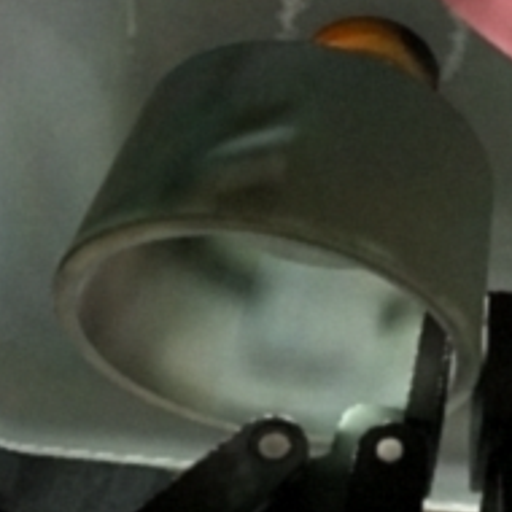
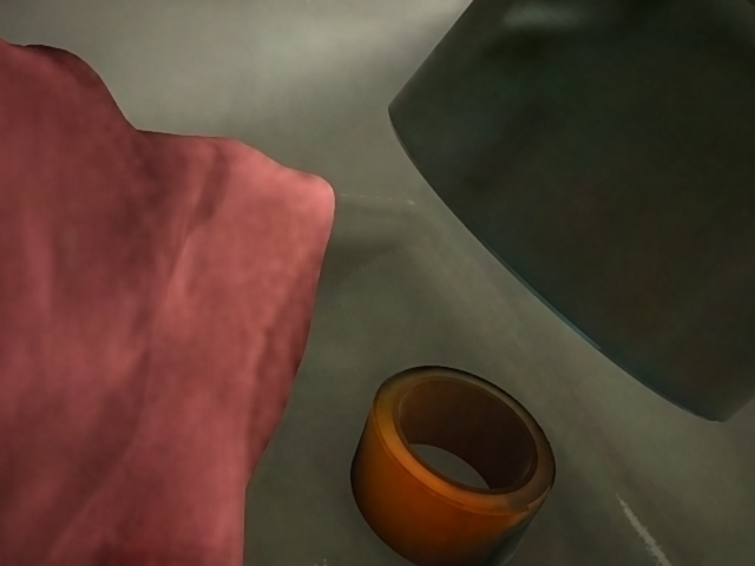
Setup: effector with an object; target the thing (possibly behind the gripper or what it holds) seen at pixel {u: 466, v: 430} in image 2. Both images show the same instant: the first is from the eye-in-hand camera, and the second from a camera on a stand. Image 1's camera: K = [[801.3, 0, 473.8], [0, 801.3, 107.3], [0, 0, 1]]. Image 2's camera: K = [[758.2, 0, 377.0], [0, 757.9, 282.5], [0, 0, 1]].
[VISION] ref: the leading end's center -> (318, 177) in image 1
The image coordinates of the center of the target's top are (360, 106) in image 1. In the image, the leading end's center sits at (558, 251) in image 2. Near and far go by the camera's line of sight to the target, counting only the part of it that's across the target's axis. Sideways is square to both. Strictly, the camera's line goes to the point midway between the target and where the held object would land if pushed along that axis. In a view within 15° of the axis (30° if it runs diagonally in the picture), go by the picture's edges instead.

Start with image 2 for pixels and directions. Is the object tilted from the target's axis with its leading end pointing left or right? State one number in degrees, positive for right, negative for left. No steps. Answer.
-20
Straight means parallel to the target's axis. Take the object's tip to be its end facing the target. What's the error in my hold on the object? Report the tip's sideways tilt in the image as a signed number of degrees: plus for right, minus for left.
-20°
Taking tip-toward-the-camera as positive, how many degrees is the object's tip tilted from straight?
15 degrees
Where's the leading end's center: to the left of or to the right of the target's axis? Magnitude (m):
0.0019 m right
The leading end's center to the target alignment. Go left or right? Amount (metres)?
0.0019 m left
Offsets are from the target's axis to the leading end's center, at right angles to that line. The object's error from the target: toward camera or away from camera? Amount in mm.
Toward camera, 4.0 mm.
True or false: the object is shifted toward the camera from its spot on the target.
True
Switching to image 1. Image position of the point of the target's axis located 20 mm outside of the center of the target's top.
(352, 130)
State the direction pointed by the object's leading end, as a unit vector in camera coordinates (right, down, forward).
[0.08, -0.70, 0.71]
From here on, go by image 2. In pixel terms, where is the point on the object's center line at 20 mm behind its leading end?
(635, 174)
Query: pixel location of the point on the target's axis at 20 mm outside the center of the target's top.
(495, 367)
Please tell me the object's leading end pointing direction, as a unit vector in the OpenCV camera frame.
[-0.63, 0.70, 0.35]
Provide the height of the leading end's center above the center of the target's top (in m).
0.0540
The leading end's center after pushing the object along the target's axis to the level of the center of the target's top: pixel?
(469, 444)
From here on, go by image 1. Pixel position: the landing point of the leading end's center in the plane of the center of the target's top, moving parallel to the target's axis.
(346, 100)
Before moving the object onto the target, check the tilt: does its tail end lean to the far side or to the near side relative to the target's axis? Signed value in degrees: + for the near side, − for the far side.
-25
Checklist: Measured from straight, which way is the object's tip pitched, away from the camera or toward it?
The tip is pitched 25° toward the camera.
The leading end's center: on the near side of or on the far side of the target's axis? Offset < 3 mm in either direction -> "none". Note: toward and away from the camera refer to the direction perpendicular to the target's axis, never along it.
none
